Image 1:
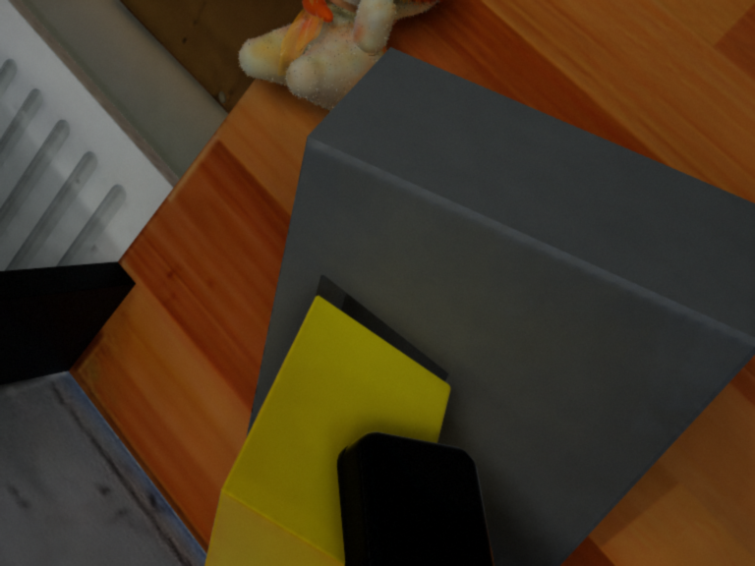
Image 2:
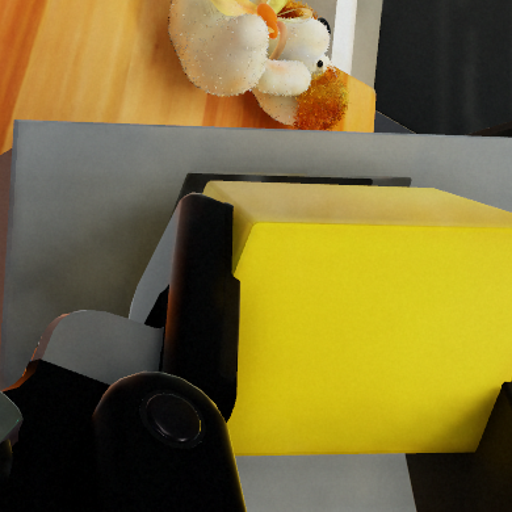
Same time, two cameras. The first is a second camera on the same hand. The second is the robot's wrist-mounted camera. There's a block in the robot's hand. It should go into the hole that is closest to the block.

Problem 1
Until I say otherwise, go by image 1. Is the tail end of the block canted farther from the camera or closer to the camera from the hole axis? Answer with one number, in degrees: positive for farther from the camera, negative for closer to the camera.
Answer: -3.4
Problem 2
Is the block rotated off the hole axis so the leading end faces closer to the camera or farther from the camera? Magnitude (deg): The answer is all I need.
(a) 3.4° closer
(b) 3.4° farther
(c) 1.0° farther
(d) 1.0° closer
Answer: b
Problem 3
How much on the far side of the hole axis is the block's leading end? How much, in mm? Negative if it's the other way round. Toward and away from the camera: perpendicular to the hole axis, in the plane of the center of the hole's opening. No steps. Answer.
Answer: -2.3
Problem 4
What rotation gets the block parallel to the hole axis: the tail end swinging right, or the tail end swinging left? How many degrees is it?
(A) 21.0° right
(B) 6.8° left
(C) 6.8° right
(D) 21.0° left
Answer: B
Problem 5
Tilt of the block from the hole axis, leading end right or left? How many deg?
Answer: Left, 6.8°
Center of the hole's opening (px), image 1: [363, 390]
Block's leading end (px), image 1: [359, 408]
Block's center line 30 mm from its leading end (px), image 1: [308, 549]
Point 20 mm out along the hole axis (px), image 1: [318, 470]
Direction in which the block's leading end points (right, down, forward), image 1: [0.25, -0.62, 0.75]
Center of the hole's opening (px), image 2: [273, 254]
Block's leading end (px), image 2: [292, 265]
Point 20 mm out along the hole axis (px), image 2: [295, 265]
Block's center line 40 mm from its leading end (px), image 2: [372, 340]
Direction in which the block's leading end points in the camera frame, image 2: [-0.15, -0.01, 0.99]
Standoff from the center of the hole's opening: 5.8 mm
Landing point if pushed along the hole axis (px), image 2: [285, 261]
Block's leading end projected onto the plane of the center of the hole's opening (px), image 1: [371, 386]
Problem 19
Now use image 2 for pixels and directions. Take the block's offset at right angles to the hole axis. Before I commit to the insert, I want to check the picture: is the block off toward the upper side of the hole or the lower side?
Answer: It's off toward the lower side in the picture.
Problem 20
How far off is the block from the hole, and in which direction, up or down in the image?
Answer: 1.3 mm down
